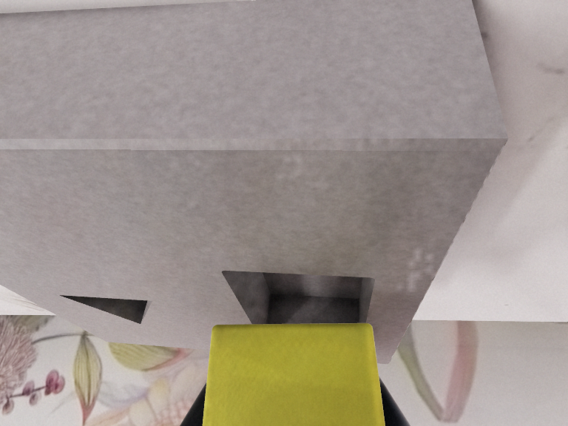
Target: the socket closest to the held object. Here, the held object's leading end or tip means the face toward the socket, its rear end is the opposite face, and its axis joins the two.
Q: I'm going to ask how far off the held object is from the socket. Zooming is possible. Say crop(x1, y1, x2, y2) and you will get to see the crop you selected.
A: crop(100, 126, 400, 426)
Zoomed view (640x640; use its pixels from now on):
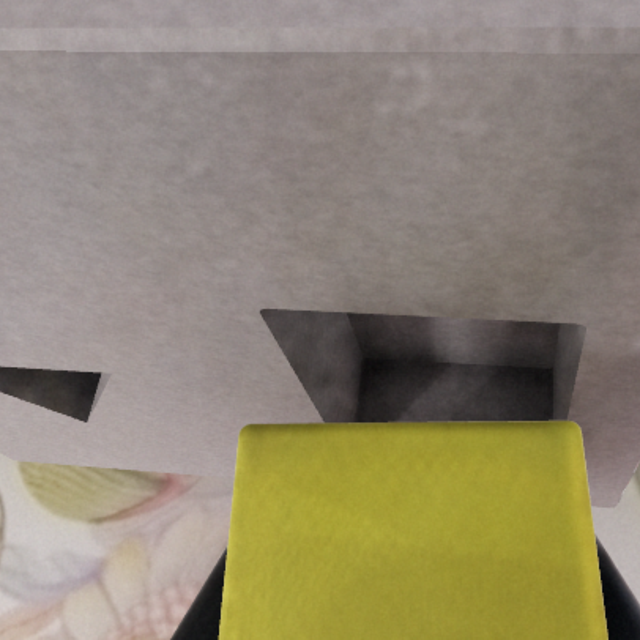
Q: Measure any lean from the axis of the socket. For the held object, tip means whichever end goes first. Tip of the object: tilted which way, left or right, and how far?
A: 6° to the left
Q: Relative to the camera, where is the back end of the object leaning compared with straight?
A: Toward the camera
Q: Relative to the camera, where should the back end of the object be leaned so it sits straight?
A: Away from the camera
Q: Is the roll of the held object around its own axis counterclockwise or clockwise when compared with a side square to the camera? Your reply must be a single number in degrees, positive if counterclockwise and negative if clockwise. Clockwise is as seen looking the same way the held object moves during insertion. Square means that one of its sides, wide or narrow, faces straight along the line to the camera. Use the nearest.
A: 0
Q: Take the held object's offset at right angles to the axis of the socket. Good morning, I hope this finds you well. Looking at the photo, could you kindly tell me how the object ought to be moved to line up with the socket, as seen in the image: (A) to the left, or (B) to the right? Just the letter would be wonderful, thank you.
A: B
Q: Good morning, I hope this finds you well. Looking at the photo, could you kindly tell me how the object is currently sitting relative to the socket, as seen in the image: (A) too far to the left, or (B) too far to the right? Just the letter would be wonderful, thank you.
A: A
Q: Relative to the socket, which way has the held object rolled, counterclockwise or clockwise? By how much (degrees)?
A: 5° clockwise
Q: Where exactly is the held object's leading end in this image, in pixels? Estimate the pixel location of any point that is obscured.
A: (410, 500)
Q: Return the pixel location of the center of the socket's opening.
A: (437, 413)
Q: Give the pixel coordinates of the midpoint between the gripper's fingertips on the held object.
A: (410, 554)
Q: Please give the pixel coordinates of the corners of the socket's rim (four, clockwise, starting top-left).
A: (256, 308), (587, 324), (553, 481), (350, 466)
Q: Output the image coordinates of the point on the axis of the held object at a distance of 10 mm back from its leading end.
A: (411, 596)
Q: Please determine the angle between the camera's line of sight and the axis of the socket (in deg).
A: 73
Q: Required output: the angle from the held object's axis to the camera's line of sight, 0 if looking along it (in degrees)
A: 77
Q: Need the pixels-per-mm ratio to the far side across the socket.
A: 2.5
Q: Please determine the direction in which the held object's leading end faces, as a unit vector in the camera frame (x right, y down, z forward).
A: [0.00, -0.83, 0.55]
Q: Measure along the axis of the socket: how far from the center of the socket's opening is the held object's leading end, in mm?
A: 10.3 mm
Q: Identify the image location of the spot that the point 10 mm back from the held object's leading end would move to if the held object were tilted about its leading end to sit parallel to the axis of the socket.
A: (402, 596)
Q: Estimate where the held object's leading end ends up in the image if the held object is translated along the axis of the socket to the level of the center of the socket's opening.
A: (417, 411)
